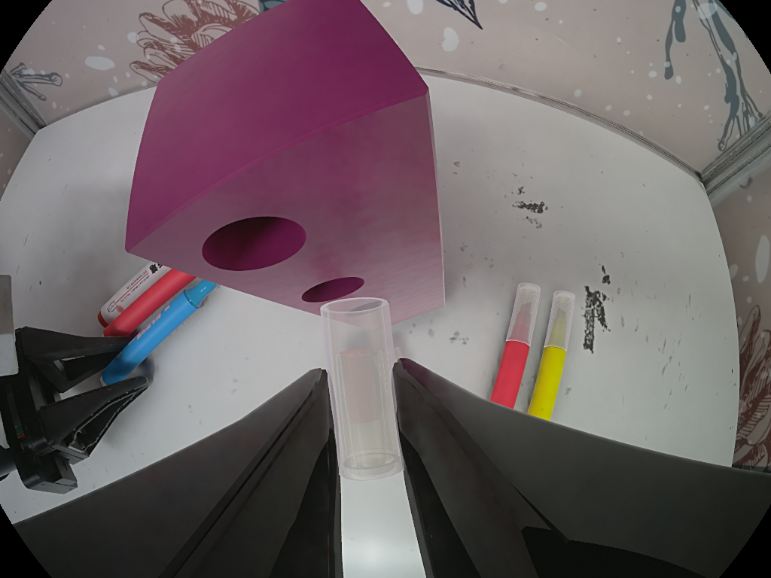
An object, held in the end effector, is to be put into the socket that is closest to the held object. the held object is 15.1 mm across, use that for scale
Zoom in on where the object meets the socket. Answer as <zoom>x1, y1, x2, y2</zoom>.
<zoom>190, 140, 610, 560</zoom>
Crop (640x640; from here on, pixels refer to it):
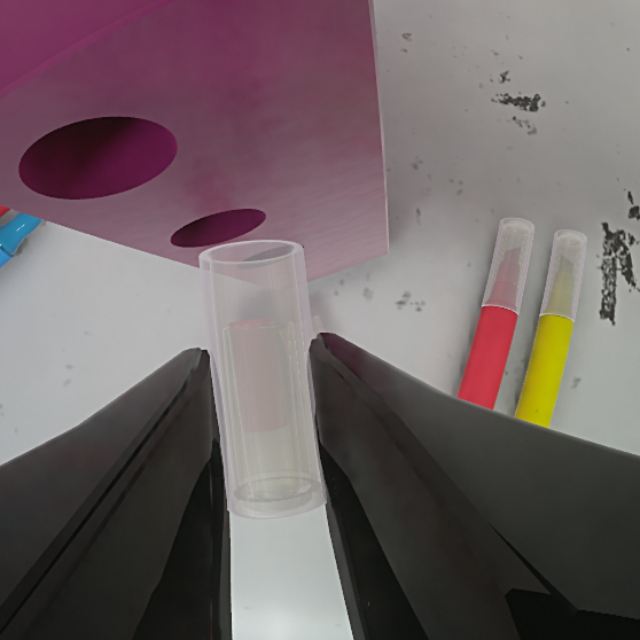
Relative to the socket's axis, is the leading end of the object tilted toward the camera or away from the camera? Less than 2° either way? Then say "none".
none
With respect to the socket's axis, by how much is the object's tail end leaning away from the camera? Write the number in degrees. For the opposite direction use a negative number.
+1.0
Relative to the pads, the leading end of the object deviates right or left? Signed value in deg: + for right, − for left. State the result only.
+0.4
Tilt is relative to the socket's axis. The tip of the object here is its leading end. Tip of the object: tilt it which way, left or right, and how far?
11.3° to the left
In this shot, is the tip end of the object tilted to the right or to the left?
It's tilted to the right.
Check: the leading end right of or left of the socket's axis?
right
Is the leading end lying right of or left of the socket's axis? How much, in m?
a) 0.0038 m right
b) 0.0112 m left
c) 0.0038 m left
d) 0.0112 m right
a
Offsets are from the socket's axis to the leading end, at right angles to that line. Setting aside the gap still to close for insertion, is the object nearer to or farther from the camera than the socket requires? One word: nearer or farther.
nearer
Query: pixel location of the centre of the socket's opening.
[218, 229]
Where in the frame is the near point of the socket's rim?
[212, 214]
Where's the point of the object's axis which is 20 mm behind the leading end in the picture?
[264, 392]
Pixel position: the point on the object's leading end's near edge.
[248, 240]
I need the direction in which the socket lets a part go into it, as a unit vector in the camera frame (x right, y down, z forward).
[-0.30, -0.92, 0.25]
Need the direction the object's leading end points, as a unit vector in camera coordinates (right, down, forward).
[-0.11, -0.96, 0.26]
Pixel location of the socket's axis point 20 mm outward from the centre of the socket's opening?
[252, 346]
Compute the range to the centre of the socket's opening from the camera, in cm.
7.7 cm
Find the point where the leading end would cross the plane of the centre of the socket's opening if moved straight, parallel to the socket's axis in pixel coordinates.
[237, 206]
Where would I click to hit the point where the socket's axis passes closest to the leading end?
[230, 271]
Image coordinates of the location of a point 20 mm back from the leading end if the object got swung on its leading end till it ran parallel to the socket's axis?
[292, 386]
